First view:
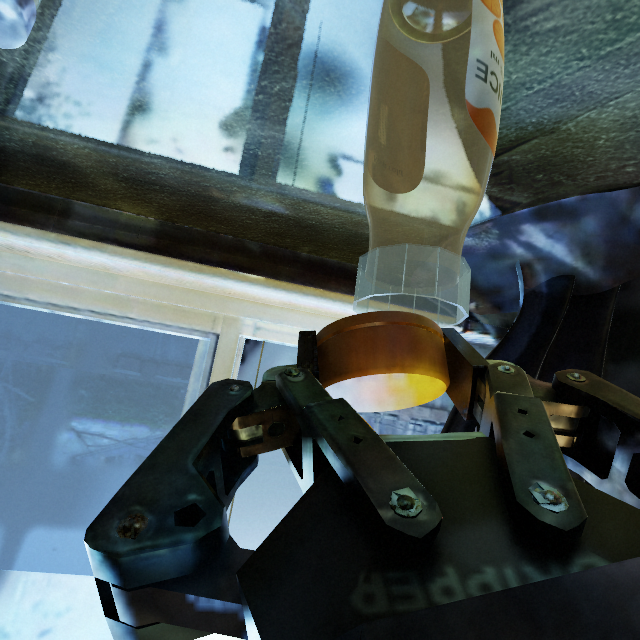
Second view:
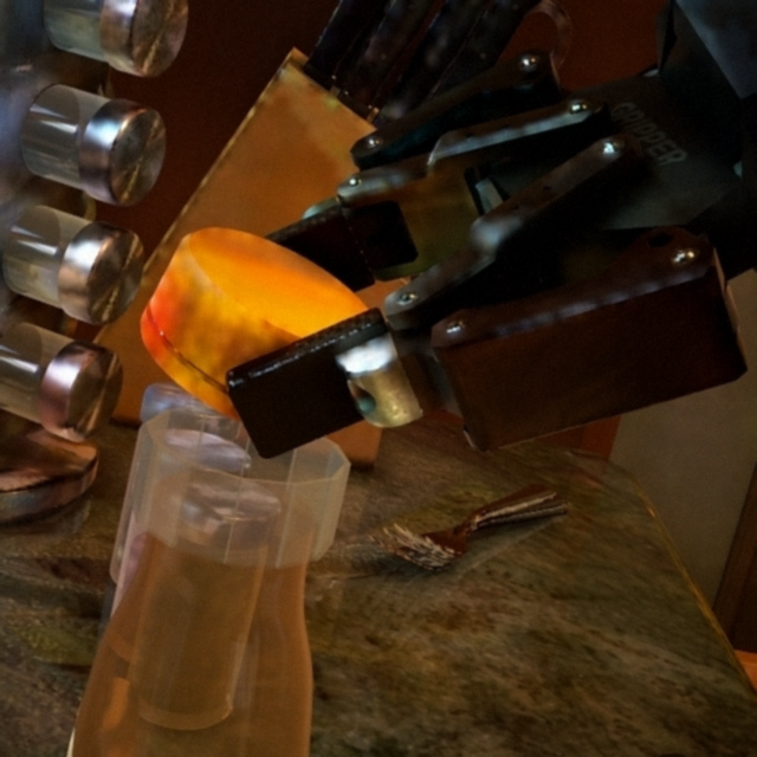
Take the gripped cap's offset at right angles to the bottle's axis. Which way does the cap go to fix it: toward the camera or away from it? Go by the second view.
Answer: Toward the camera, 10.8 mm.
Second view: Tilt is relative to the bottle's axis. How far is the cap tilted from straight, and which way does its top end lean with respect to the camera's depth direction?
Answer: 6 degrees, top end toward the camera
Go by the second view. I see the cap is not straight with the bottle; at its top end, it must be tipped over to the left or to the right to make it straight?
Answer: It must be tipped to the left.
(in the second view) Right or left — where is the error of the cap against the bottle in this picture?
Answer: Left
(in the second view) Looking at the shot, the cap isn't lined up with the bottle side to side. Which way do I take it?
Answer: Right
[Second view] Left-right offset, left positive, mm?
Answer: 5.3 mm
